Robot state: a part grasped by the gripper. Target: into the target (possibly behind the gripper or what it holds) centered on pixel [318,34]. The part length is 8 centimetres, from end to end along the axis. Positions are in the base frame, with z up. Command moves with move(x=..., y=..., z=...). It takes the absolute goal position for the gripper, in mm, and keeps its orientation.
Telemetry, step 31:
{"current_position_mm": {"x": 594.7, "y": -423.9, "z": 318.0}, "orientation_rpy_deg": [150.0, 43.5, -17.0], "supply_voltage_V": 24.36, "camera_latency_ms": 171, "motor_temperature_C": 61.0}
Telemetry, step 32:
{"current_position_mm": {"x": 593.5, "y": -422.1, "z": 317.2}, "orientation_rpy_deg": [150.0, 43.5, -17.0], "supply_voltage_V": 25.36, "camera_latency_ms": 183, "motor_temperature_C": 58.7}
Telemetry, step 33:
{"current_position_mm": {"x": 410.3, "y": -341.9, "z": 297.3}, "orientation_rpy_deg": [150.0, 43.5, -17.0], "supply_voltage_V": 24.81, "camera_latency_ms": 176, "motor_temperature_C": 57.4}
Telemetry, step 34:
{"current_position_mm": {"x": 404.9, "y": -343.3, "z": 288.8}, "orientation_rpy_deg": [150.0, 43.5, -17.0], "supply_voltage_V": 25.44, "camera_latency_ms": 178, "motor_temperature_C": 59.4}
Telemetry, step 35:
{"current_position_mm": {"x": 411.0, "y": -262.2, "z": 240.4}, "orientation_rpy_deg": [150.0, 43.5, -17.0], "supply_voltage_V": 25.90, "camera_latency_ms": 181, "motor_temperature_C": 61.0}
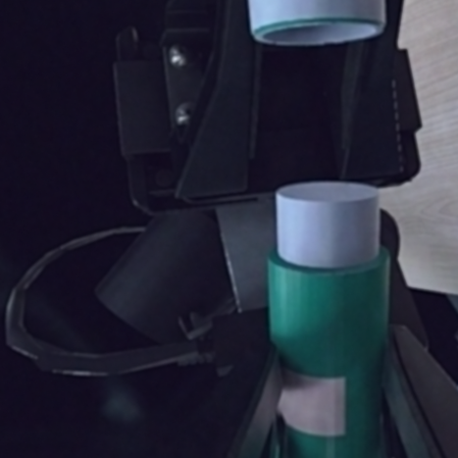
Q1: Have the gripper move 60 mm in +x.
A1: move(x=471.0, y=-262.2, z=240.4)
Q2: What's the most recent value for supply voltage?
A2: 25.90 V
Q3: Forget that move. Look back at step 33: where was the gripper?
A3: {"x": 410.3, "y": -341.9, "z": 297.3}
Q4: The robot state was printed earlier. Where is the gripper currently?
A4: {"x": 411.0, "y": -262.2, "z": 240.4}
